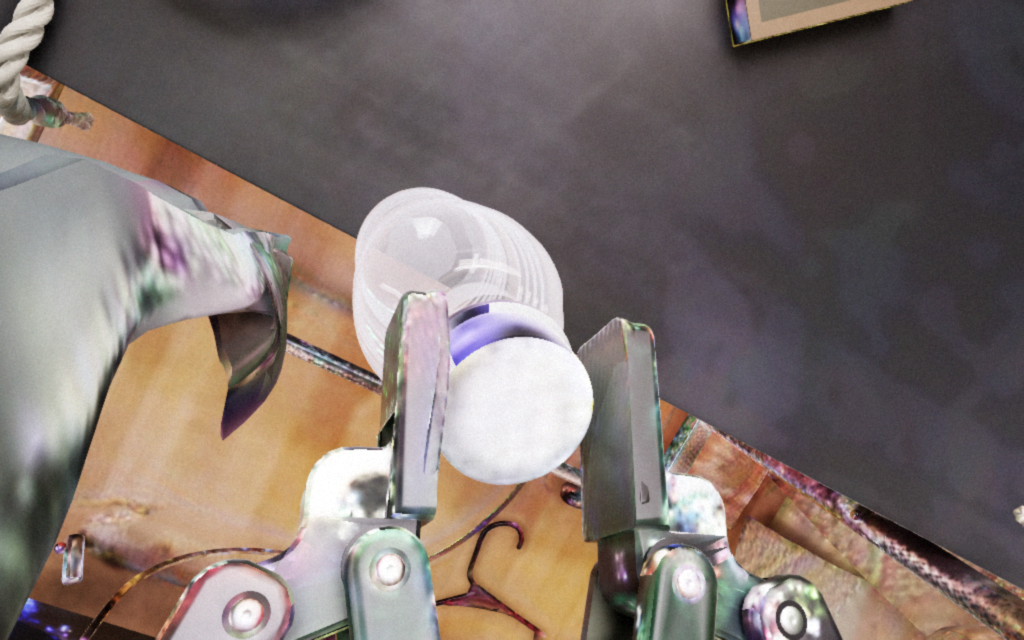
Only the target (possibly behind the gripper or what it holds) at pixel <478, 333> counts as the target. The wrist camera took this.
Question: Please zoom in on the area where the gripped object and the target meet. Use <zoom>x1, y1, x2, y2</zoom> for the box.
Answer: <zoom>340, 210, 640, 510</zoom>
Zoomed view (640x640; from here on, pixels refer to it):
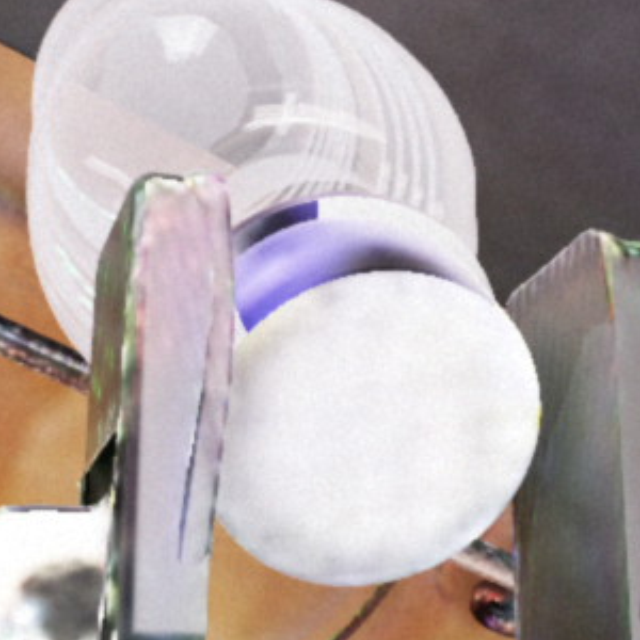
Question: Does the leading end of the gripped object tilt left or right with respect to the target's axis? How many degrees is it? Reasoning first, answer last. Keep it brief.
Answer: Leading end at (329, 350)
10 mm back along its center line: (353, 397)
If it were straight, that would be at (350, 381)
The difference has a component of 3.2 px right
At about 11.19 px/mm, that's 3.2 / 11.19 = 0.3 mm
Its tail end leans asin(0.3 / 10) = 2° that way, so its leading end points left
So: 2° left
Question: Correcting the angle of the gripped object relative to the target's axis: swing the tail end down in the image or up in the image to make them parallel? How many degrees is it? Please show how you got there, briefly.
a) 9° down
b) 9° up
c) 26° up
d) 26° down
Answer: Leading end at (329, 350)
10 mm back along its center line: (353, 397)
If it were straight, that would be at (350, 381)
The difference has a component of 16.3 px down in the image
At about 10.91 px/mm, that's 16.3 / 10.91 = 1.5 mm
Its tail end leans asin(1.5 / 10) = 9° that way, so its leading end points up in the image
So: b
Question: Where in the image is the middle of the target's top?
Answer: (295, 262)
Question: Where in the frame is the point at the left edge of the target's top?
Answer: (139, 269)
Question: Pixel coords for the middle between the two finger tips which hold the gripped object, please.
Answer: (385, 245)
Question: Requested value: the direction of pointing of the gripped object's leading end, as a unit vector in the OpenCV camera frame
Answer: [-0.23, -0.34, 0.91]
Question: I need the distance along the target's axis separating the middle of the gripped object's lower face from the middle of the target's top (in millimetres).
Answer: 40.4
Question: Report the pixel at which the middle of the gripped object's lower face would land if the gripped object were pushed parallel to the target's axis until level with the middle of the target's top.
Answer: (269, 258)
